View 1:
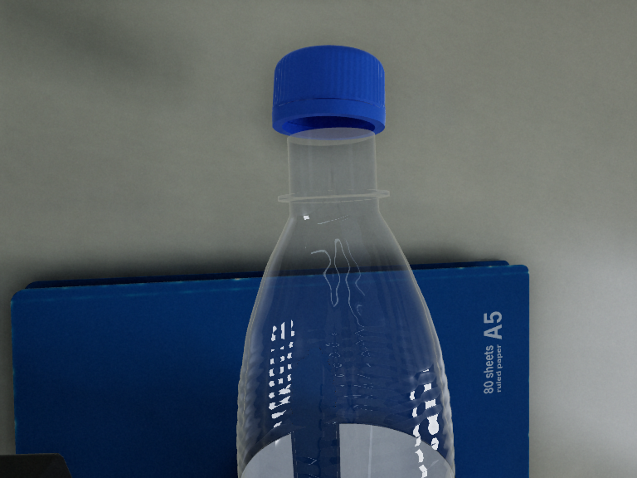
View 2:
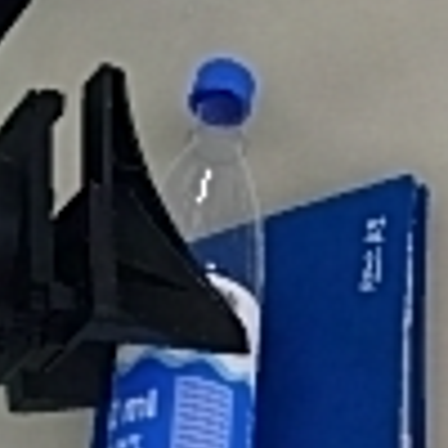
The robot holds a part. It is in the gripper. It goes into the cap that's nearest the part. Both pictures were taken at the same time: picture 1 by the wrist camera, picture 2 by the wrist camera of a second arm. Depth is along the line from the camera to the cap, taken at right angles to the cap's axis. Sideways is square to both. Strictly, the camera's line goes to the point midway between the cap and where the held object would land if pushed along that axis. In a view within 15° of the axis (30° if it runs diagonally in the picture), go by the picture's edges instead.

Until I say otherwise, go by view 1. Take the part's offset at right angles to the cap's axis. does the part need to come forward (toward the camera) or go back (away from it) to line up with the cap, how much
forward, 2.6 mm
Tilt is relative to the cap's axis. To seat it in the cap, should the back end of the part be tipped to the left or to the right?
left
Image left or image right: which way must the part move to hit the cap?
Image left
